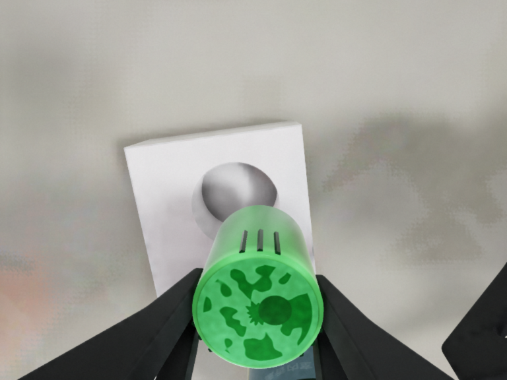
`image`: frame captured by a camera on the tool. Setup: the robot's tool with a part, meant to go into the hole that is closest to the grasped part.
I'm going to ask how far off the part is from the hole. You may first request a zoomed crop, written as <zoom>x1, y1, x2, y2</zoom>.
<zoom>80, 110, 340, 370</zoom>
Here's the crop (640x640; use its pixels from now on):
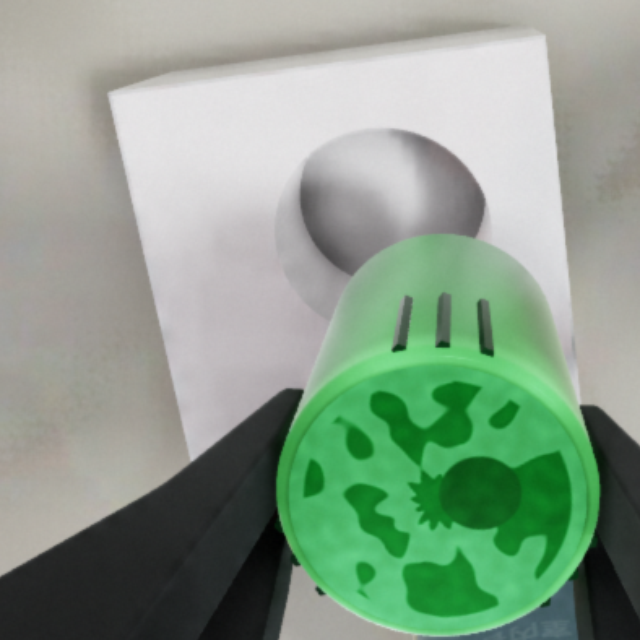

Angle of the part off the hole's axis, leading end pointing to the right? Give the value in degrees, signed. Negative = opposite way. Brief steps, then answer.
Leading end at [443, 340]
30 mm back along its center line: [439, 433]
If it were straight, that would be at [441, 435]
The difference has a component of 2.7 px to the left
At about 7.72 px/mm, that's 2.7 / 7.72 = 0.3 mm
Its back end leans asin(0.3 / 30) = 1° that way, so its leading end points to the right
So: 1

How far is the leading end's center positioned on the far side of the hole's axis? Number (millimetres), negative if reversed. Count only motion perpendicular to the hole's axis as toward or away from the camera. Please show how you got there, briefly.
Leading end at [443, 340], hole at [383, 235]
Gap along the axis ≈ 19.4 mm
Pushed straight in, it lands at [443, 297]
Its miss has a component of 54.4 px further from the camera
Scale that way ≈ 5.12 px/mm
Offset = 54.4 / 5.12 = 10.6 mm
So: 10.6

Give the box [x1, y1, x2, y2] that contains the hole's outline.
[274, 128, 491, 335]

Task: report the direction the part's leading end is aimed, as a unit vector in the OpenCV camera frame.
[0.03, -0.24, 0.97]

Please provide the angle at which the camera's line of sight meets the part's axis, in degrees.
24

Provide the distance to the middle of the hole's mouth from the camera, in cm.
15.4 cm
